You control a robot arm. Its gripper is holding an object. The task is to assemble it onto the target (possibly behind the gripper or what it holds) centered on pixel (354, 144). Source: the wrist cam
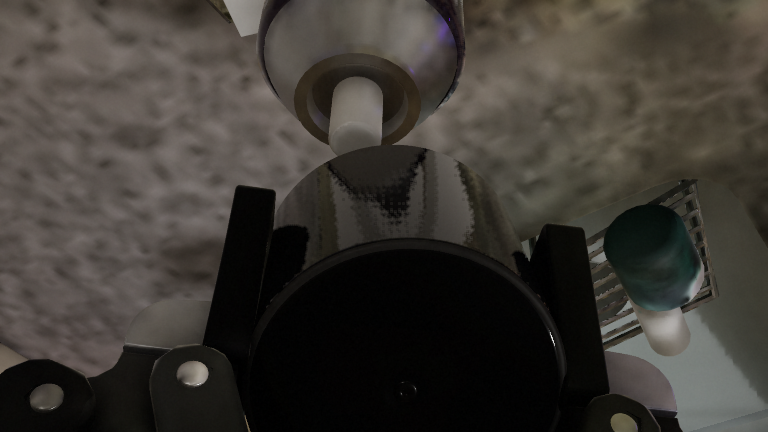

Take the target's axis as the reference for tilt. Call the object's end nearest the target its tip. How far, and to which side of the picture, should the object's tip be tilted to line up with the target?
2.5° to the right
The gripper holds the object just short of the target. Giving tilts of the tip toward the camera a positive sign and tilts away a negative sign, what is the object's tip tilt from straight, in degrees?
-25.9°
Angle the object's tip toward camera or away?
toward
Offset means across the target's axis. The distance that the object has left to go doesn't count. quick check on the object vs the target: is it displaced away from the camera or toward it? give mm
away from the camera, 3 mm
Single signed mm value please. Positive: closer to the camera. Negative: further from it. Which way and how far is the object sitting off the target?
-3
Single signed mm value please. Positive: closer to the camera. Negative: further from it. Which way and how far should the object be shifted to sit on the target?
3
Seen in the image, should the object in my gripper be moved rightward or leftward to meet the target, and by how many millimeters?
Leftward, 9 mm
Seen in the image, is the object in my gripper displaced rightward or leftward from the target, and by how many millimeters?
Rightward, 9 mm
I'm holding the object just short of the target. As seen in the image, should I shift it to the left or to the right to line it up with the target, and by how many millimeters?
To the left, 9 mm
